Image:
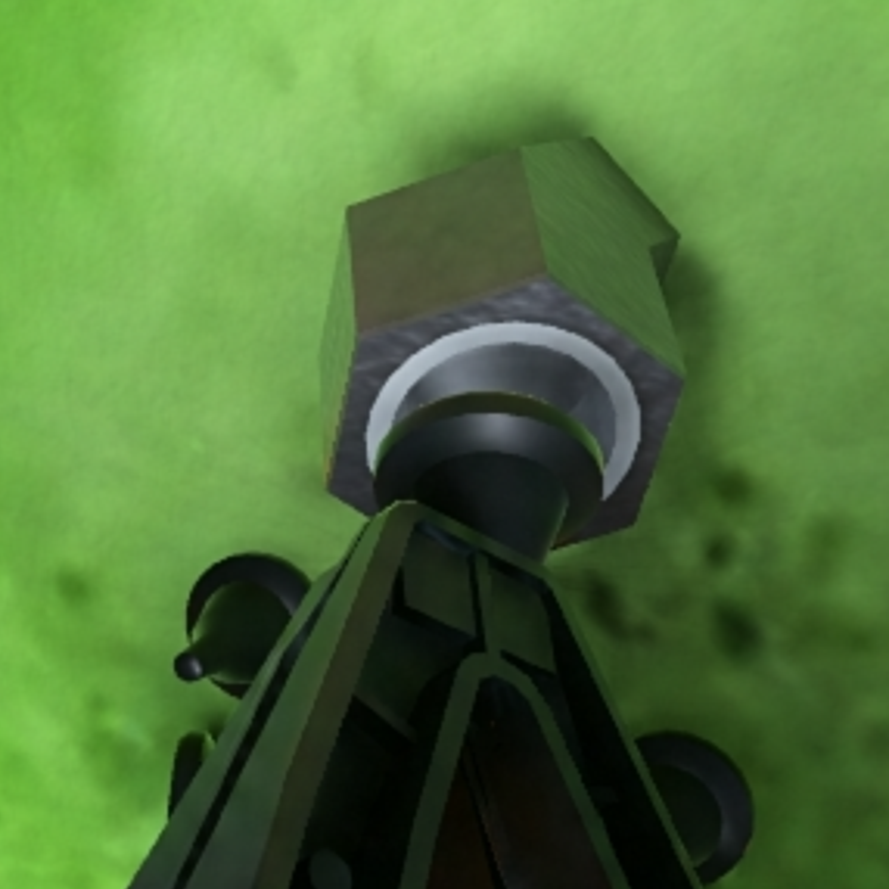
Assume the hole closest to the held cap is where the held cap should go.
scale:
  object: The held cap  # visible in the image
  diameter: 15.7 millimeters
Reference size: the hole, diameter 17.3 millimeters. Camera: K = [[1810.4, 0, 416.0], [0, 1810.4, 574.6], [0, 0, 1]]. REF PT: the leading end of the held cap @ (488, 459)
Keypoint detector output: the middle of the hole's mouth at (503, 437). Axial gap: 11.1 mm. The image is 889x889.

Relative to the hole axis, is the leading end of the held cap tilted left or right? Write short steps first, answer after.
Leading end at (488, 459)
10 mm back along its center line: (487, 576)
If it were straight, that would be at (503, 553)
The difference has a component of 19.3 px left
At about 15.32 px/mm, that's 19.3 / 15.32 = 1.3 mm
Its tail end leans asin(1.3 / 10) = 7° that way, so its leading end points right
Final answer: right
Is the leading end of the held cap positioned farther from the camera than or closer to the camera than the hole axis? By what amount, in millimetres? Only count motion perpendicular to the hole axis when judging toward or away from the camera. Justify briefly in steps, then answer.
Leading end at (488, 459), hole at (503, 437)
Gap along the axis ≈ 11.1 mm
Pushed straight in, it lands at (473, 367)
Its miss has a component of 74.7 px closer to the camera
Scale that way ≈ 10.78 px/mm
Offset = 74.7 / 10.78 = 6.9 mm
Final answer: 6.9 mm closer
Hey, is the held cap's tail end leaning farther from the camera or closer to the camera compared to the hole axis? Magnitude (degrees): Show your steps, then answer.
Leading end at (488, 459)
10 mm back along its center line: (487, 576)
If it were straight, that would be at (503, 553)
The difference has a component of 22.7 px farther from the camera
At about 11.45 px/mm, that's 22.7 / 11.45 = 2.0 mm
Its tail end leans asin(2.0 / 10) = 12° that way, so its leading end points closer to the camera
Final answer: 12 degrees farther
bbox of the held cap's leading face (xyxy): [374, 382, 602, 528]
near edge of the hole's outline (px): (488, 344)
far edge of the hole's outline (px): (517, 524)
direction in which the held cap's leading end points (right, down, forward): [0.03, -0.81, 0.59]
